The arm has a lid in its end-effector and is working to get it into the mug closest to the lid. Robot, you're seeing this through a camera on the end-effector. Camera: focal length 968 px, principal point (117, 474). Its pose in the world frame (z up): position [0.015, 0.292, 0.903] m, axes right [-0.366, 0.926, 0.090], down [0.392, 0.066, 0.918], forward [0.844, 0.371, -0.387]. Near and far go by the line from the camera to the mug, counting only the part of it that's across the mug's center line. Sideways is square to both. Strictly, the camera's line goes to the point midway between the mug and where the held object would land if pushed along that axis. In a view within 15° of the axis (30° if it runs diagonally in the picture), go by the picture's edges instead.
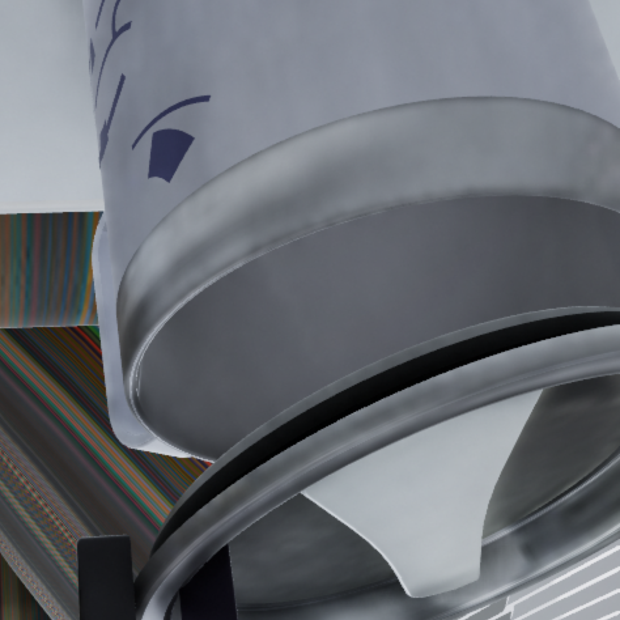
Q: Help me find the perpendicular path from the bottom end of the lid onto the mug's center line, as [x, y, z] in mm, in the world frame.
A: [6.7, 7.8, 0.0]

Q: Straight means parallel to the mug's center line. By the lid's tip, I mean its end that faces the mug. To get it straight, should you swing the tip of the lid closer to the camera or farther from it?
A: closer

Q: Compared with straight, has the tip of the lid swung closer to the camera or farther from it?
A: farther

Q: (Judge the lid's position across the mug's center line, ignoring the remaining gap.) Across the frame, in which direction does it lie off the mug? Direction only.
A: left

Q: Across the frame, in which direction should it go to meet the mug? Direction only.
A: right

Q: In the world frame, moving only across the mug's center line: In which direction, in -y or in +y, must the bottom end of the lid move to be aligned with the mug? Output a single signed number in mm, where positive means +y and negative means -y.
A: 8

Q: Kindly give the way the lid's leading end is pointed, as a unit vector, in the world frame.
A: [0.16, -0.14, -0.98]

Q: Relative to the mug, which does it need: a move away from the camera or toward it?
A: away

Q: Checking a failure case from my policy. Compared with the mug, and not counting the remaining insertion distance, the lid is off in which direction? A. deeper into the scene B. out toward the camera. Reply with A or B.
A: B

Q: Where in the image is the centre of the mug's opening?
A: (390, 365)

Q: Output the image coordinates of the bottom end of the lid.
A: (407, 483)

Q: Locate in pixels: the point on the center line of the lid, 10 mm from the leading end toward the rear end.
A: (436, 542)

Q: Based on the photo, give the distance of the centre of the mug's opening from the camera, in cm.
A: 16.9 cm

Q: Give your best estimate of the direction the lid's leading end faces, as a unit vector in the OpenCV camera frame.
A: [-0.28, -0.84, 0.46]

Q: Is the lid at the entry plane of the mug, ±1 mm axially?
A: No

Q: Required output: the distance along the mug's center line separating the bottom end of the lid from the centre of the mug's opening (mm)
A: 25

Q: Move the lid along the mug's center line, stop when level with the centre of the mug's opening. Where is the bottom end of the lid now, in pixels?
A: (375, 339)

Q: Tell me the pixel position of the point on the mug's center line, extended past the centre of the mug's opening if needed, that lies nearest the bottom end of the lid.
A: (421, 502)

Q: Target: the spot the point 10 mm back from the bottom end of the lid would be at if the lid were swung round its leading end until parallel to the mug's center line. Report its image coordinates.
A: (421, 546)
